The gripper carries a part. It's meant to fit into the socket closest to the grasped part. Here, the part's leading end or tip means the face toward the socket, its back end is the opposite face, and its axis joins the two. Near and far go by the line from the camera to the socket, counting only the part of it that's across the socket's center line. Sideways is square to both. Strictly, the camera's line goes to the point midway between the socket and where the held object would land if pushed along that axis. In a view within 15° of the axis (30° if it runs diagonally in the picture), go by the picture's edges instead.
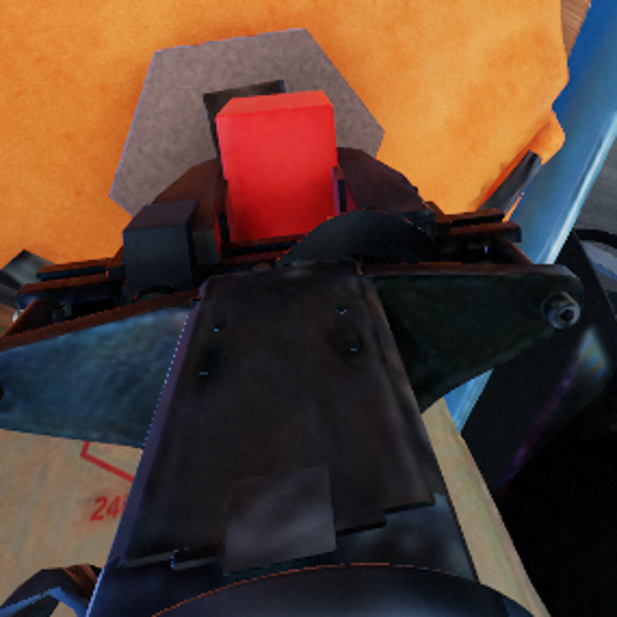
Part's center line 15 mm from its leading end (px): (287, 198)
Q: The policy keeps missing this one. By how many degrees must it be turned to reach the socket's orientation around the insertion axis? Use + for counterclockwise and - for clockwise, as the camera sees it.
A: 4°
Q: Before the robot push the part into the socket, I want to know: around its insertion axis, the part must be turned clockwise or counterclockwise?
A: Counterclockwise
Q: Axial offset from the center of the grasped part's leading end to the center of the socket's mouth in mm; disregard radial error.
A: Hard to tell from this far: probably 21 to 38 mm. A closer look would settle it.
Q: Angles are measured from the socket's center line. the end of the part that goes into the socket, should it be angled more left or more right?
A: left
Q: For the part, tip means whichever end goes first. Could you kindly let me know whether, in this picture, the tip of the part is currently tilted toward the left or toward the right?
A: The tip is tilted toward the right.
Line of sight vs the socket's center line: 18°
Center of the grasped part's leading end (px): (287, 181)
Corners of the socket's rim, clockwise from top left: (201, 94), (283, 79), (308, 219), (236, 240)
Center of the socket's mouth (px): (259, 161)
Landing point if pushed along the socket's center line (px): (274, 159)
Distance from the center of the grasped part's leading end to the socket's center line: 6 mm
